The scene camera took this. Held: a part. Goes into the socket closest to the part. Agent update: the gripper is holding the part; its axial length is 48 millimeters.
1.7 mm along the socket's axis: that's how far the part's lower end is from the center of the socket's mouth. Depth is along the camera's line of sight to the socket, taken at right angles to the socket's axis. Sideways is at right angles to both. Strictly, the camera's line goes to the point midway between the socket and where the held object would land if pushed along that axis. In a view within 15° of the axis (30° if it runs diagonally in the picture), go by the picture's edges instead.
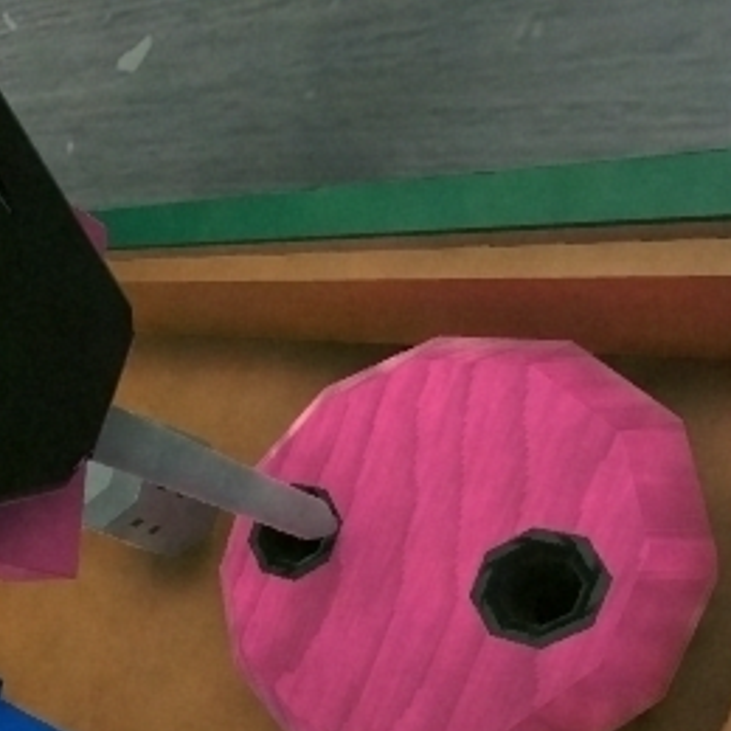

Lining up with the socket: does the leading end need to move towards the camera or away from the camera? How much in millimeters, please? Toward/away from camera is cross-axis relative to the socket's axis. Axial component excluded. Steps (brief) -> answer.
Leading end at (330, 527), socket at (292, 531)
Gap along the axis ≈ 1.7 mm
Pushed straight in, it lands at (337, 530)
Its miss has a component of 38.5 px towards the camera
Scale that way ≈ 8.65 px/mm
Offset = 38.5 / 8.65 = 4.5 mm
Answer: 4.5 mm away

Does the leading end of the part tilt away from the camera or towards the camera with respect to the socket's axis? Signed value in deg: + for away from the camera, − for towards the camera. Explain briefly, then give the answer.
Leading end at (330, 527)
30 mm back along its center line: (137, 447)
If it were straight, that would be at (163, 446)
The difference has a component of 24.8 px away from the camera
At about 10.63 px/mm, that's 24.8 / 10.63 = 2.3 mm
Its tail end leans asin(2.3 / 30) = 4° that way, so its leading end points towards the camera
Answer: -4

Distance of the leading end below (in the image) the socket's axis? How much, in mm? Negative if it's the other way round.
-2.0
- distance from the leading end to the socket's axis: 4.9 mm
